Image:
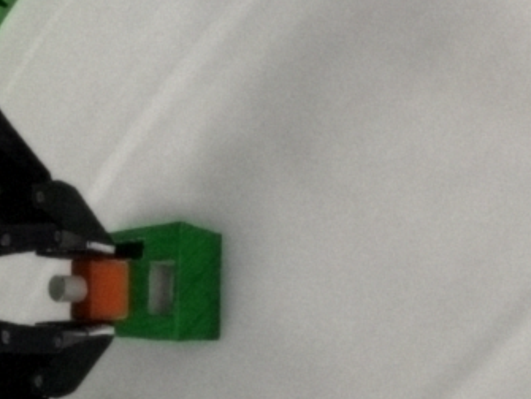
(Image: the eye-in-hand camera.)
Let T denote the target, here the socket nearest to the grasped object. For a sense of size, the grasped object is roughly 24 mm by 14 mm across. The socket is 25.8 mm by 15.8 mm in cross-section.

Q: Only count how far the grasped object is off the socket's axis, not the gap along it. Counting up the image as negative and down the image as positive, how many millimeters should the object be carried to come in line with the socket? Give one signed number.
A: -3 mm
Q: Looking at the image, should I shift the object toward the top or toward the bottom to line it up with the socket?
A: Shift it toward the top of the image.
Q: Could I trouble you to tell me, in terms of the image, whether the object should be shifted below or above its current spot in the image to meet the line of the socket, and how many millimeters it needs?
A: Above, 3 mm
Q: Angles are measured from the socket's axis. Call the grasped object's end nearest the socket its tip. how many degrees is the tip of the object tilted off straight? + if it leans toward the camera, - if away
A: -7.7°
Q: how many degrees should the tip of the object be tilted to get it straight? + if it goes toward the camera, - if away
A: +7.7°
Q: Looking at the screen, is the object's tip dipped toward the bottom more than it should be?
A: No
